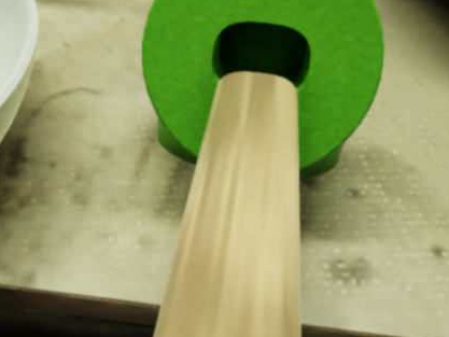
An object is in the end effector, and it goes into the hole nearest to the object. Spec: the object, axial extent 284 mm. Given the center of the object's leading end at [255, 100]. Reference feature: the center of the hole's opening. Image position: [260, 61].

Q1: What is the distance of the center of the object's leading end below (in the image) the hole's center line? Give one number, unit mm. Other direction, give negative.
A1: 10
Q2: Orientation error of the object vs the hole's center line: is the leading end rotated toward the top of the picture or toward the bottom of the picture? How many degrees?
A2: up, 9°
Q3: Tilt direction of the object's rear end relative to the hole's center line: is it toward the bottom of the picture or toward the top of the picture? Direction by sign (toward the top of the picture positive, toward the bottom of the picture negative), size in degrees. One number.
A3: -9
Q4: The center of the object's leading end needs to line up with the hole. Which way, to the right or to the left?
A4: right
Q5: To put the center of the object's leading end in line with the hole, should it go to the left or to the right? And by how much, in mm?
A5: right, 1 mm
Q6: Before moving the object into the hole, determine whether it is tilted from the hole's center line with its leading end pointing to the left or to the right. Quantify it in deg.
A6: right, 1°
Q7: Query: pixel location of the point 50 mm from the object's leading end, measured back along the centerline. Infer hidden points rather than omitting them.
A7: [244, 190]
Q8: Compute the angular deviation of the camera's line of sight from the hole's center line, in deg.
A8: 10°
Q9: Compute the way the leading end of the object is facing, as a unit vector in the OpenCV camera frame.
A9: [0.11, -0.54, 0.83]
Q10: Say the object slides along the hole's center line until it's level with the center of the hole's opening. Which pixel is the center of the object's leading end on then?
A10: [256, 97]
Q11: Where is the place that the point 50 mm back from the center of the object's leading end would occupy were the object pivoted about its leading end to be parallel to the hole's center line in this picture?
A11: [248, 155]
